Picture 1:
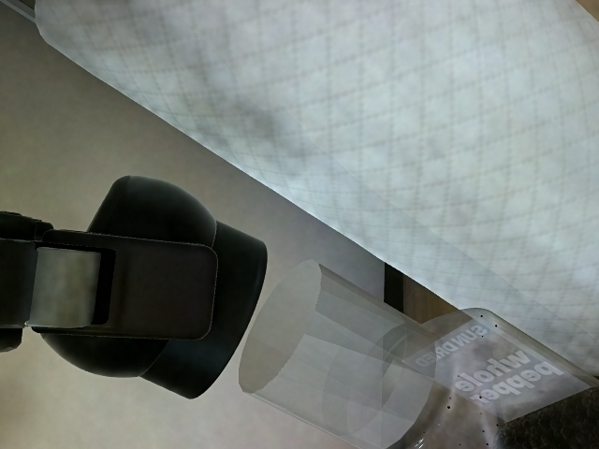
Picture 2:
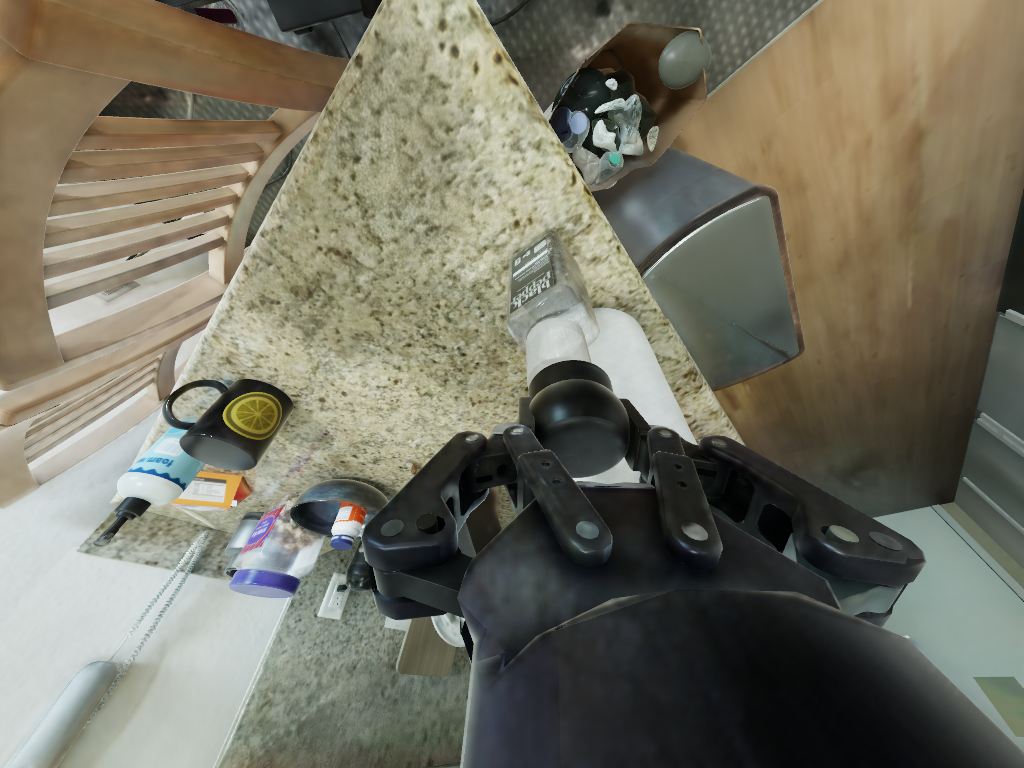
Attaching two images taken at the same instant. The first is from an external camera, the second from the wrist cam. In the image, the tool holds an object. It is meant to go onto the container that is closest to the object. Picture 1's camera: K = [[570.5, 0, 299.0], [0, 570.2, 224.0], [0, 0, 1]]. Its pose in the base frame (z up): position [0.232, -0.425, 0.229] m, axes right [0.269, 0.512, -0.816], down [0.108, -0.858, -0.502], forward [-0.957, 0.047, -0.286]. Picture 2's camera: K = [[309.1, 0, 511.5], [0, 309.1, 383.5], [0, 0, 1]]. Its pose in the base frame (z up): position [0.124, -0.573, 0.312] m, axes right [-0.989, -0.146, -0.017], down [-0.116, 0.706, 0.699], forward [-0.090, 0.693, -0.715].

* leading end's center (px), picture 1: (224, 316)
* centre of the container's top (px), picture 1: (277, 323)
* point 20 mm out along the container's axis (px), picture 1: (217, 290)
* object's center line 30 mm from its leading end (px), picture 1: (124, 271)
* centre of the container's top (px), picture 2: (560, 382)
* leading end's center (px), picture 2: (569, 392)
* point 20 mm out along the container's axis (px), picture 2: (563, 406)
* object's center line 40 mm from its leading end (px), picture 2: (578, 449)
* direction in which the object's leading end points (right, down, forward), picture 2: [0.03, -0.65, 0.75]
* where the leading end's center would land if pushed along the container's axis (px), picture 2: (566, 376)
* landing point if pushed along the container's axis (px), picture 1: (265, 338)
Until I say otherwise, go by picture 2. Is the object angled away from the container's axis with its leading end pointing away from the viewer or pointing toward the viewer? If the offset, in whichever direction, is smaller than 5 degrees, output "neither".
neither
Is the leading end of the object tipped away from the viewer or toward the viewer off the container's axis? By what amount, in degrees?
away, 3.5 degrees
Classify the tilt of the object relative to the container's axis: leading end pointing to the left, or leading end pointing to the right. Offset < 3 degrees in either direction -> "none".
none
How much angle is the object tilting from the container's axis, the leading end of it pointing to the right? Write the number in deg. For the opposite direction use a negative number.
0.1
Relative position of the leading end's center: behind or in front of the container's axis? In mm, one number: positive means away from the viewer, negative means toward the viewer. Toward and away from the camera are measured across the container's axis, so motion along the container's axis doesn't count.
-5
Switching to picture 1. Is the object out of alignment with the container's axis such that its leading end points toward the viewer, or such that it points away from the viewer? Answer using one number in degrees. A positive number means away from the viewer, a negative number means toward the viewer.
0.9
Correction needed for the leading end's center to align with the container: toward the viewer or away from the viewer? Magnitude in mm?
toward, 3 mm
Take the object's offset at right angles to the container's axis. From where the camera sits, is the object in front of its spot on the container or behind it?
behind
